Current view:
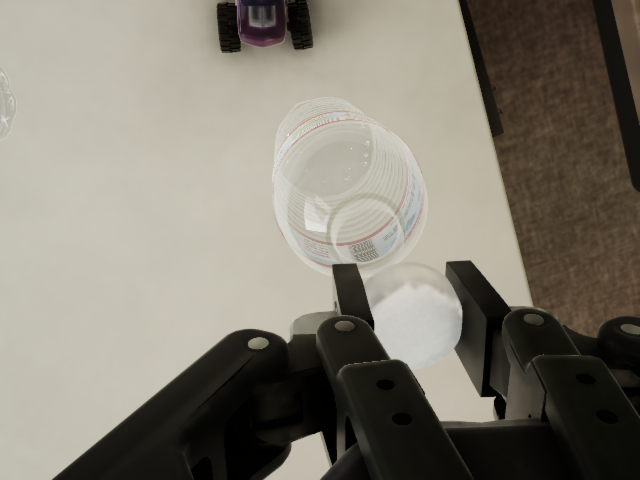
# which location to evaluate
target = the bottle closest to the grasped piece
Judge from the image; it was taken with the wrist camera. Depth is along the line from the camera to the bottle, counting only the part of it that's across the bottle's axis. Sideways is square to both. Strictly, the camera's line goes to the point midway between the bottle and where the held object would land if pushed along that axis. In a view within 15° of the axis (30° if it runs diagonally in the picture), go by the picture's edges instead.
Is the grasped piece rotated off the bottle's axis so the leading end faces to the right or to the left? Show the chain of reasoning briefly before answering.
Leading end at (404,307)
10 mm back along its center line: (412,326)
If it were straight, that would be at (412,323)
The difference has a component of 1.7 px to the left
At about 3.82 px/mm, that's 1.7 / 3.82 = 0.4 mm
Its back end leans asin(0.4 / 10) = 2° that way, so its leading end points to the right
=> right

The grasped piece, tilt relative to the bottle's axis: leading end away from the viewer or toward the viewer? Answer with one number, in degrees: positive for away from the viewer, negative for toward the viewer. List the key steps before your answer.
If it were straight, the grasped piece would be seen about 28° from end-on
It's seen about 32° from end-on
Its back end leans 32 - 28 = 4° away from the viewer, so its leading end points toward the viewer
=> -4

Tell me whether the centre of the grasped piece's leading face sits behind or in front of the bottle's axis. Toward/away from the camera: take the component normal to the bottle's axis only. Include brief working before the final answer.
Leading end at (404,307), bottle at (370,242)
Gap along the axis ≈ 31.8 mm
Pushed straight on, it lands at (384,265)
Its miss has a component of 27.5 px away from the viewer
Scale that way ≈ 2.83 px/mm
Offset = 27.5 / 2.83 = 9.7 mm
=> behind
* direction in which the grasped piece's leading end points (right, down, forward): [-0.06, -0.39, 0.92]
